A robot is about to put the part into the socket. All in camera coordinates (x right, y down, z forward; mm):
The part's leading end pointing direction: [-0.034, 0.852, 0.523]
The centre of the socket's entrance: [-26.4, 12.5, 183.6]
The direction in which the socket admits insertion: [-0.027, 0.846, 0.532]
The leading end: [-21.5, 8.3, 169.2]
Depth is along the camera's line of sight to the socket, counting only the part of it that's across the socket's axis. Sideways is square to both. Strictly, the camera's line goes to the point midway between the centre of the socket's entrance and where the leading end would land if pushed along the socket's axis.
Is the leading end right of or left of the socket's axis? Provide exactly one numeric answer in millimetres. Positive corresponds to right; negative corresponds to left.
3.1
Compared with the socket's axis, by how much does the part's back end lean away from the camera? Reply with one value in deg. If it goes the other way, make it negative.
0.6
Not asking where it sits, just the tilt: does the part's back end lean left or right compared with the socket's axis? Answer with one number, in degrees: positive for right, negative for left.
0.5
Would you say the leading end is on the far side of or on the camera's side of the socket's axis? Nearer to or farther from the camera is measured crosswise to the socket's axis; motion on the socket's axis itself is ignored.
Camera's side
